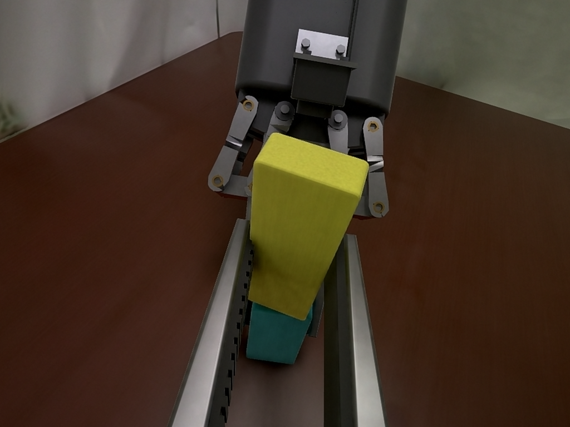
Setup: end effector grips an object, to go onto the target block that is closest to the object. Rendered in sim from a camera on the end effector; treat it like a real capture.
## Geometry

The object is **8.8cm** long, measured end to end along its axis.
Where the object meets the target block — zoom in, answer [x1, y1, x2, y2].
[110, 50, 390, 330]
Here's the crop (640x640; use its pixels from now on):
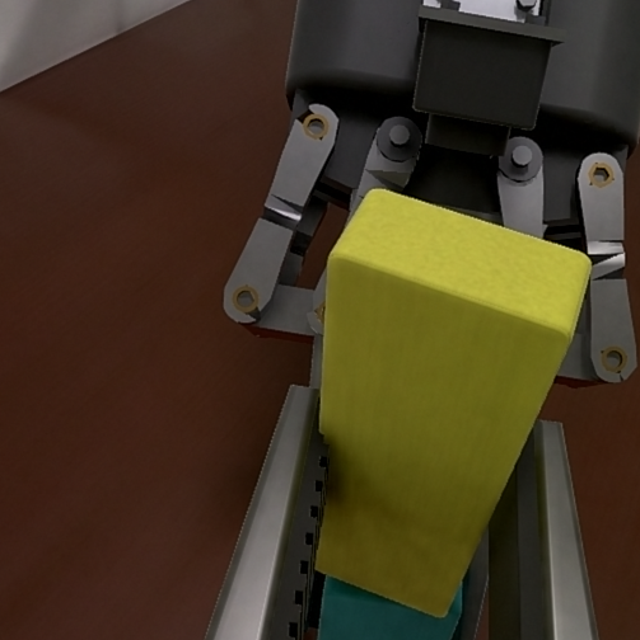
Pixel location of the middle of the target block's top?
[395, 571]
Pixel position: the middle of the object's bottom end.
[387, 566]
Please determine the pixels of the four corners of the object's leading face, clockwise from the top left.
[336, 515], [462, 562], [443, 620], [311, 569]
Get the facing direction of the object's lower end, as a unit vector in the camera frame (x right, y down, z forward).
[-0.11, 0.60, 0.79]
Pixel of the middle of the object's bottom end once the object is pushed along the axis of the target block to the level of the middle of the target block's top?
[386, 570]
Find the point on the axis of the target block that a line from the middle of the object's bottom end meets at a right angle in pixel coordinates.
[397, 566]
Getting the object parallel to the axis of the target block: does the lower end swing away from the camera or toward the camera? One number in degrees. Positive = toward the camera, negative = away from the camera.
+6
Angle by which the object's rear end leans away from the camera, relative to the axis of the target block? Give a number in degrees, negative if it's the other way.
-6
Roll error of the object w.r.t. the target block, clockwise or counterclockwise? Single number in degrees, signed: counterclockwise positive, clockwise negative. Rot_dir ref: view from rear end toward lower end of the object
-14
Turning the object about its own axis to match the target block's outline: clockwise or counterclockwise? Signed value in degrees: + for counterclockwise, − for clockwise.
+14
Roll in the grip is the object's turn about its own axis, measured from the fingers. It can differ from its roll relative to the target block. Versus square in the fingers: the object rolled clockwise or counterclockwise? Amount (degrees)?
clockwise, 14°
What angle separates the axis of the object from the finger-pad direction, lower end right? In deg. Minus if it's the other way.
0
